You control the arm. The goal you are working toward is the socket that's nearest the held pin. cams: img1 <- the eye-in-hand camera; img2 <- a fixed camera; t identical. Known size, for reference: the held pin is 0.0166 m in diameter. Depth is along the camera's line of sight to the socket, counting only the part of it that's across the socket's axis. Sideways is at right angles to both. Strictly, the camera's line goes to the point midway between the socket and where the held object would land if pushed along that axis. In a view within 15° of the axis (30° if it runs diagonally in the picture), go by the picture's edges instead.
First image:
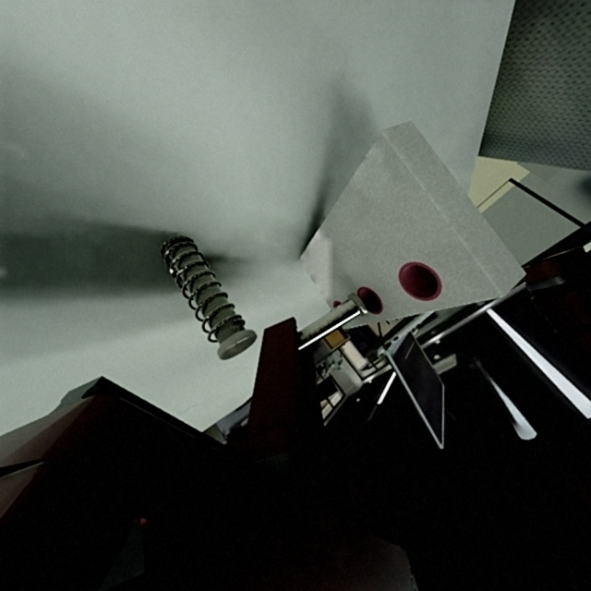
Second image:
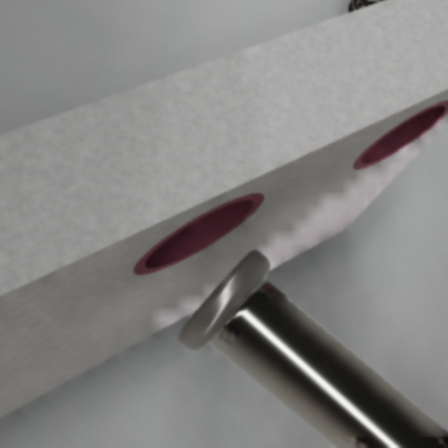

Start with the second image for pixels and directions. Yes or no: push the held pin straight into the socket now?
No. Tilt the held pin's rear end 18 degrees left and 7 degrees to the near side, pivoting on its leading end. Move the held pin 3 mm right and 2 mm to the near side. Then slide it straight in.
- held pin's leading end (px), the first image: [359, 303]
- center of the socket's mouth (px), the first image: [369, 300]
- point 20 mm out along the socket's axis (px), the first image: [346, 316]
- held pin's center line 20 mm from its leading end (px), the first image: [333, 320]
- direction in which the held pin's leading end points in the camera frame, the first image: [0.84, -0.54, 0.01]
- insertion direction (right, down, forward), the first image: [0.81, -0.49, 0.34]
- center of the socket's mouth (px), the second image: [200, 234]
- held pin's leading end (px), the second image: [214, 292]
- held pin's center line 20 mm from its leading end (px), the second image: [321, 380]
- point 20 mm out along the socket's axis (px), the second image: [274, 352]
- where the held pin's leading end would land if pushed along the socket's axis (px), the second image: [186, 245]
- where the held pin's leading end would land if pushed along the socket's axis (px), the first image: [368, 296]
